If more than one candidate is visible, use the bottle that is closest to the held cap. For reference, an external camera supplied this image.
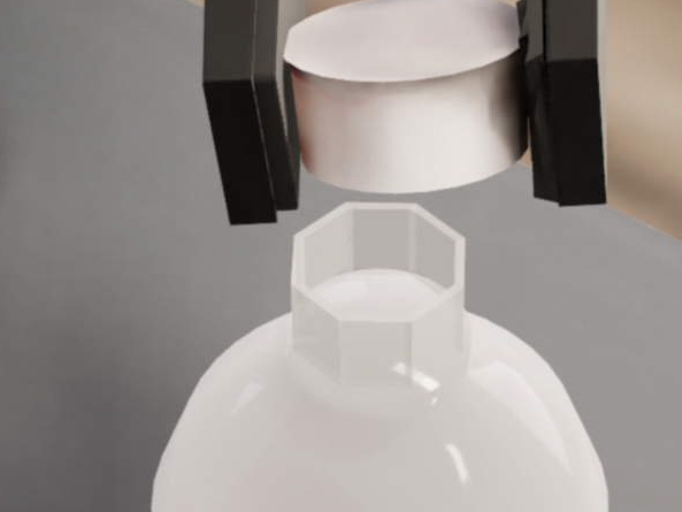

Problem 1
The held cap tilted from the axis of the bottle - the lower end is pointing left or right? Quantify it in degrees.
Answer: 5° right

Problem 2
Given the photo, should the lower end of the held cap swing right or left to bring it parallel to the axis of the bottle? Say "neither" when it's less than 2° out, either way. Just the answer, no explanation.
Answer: Left

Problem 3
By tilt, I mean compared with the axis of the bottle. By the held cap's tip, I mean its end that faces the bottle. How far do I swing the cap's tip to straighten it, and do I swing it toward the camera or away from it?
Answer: 20°, away from the camera

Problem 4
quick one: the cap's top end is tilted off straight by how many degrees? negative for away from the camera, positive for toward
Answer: -20°

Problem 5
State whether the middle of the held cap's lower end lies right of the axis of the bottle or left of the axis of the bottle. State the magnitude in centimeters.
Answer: 0.52 cm right

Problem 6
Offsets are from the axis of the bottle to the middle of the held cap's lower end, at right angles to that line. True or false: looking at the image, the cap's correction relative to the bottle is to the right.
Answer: False
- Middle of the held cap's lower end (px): (415, 148)
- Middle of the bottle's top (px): (378, 261)
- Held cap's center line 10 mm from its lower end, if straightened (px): (415, 93)
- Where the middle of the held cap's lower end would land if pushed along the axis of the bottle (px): (414, 260)
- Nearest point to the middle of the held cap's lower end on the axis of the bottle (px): (377, 150)
